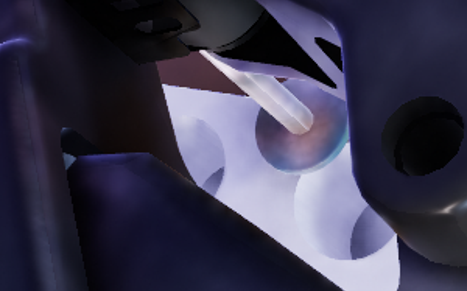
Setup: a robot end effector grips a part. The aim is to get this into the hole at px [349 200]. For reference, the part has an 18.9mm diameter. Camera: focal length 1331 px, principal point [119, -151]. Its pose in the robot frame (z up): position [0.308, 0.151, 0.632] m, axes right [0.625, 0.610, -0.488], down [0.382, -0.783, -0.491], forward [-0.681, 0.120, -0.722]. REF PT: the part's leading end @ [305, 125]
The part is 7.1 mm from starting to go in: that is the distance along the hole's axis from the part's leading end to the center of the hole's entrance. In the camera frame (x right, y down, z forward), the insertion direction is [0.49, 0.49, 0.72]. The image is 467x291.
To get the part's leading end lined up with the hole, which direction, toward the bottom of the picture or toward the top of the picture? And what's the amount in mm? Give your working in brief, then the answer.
Leading end at [305, 125], hole at [349, 200]
Gap along the axis ≈ 7.1 mm
Pushed straight in, it lands at [320, 138]
Its miss has a component of 65.9 px toward the top of the picture
Scale that way ≈ 5.33 px/mm
Offset = 65.9 / 5.33 = 12.4 mm
So: Down, 12.4 mm
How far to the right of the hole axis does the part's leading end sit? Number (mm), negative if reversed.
-4.3
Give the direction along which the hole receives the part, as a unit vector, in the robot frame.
[0.00, 0.00, -1.00]
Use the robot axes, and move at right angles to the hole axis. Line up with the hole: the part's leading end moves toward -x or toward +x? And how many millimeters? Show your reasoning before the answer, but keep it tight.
Move to the right ≈ 4.3 mm, along [0.72, 0.70, 0.00]
Move toward the bottom of the picture ≈ 12.4 mm, along [0.70, -0.72, 0.00]
x: 4.3 × 0.72 + 12.4 × 0.7 = 11.8 mm
So: +x, 11.8 mm
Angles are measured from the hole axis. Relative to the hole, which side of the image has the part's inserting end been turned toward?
Right
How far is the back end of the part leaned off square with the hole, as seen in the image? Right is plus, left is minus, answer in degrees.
-3°
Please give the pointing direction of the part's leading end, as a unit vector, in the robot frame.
[0.09, -0.01, -1.00]
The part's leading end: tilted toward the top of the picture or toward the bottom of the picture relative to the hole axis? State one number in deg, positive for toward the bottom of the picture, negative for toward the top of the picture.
4
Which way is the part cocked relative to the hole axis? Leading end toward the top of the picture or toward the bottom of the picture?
Down
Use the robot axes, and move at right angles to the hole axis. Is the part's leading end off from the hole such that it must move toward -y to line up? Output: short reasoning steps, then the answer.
Move to the right ≈ 4.3 mm, along [0.72, 0.70, 0.00]
Move toward the bottom of the picture ≈ 12.4 mm, along [0.70, -0.72, 0.00]
y: 4.3 × 0.7 + 12.4 × -0.72 = -5.9 mm
So: Yes
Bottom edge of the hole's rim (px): [355, 260]
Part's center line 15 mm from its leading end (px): [267, 91]
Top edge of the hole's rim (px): [343, 143]
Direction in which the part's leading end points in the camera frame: [0.54, 0.53, 0.66]
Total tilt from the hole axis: 5 degrees
